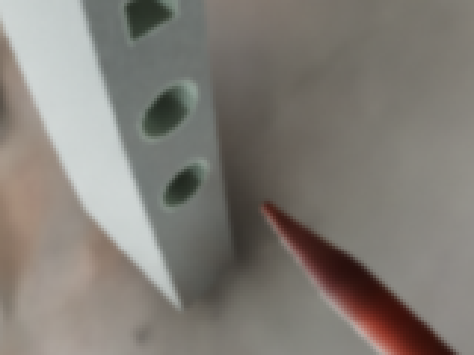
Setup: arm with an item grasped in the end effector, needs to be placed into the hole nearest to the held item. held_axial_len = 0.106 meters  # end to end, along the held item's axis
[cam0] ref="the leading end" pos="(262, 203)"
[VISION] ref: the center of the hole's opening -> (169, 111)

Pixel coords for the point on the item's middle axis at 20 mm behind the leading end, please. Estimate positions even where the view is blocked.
(357, 294)

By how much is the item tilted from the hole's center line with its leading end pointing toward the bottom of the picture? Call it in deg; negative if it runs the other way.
-0.8

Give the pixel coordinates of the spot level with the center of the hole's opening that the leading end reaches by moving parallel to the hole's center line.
(153, 102)

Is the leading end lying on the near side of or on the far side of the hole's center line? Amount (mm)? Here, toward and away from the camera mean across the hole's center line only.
5.2 mm to the near side

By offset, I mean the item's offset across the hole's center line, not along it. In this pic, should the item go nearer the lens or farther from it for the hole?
Farther

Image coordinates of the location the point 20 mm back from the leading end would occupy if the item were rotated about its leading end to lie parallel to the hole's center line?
(358, 292)
